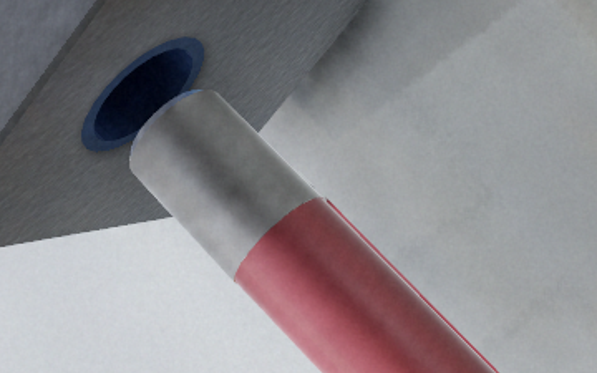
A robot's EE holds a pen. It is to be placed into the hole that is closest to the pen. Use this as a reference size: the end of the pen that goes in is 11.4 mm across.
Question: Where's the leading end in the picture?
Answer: (167, 125)

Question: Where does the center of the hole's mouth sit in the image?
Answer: (144, 95)

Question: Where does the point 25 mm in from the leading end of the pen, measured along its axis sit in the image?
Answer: (345, 308)

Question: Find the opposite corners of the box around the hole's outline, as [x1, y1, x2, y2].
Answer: [93, 48, 192, 141]

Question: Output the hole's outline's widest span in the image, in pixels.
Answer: 126 px

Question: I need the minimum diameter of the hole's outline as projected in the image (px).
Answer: 51 px

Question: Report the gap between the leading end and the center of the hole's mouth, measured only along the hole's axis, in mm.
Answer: 5.2 mm

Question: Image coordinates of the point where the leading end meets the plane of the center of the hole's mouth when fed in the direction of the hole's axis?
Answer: (133, 88)

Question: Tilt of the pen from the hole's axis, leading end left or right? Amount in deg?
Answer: left, 1°

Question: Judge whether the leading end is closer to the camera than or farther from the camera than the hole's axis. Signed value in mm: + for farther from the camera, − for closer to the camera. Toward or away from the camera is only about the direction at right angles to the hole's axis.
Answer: -3.0

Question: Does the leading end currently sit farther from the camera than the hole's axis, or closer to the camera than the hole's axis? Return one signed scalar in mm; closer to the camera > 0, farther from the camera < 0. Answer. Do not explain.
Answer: 3.0

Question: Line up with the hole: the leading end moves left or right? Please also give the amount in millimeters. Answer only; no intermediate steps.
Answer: right, 0.3 mm

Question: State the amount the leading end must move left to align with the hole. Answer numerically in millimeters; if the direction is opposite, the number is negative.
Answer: -0.3
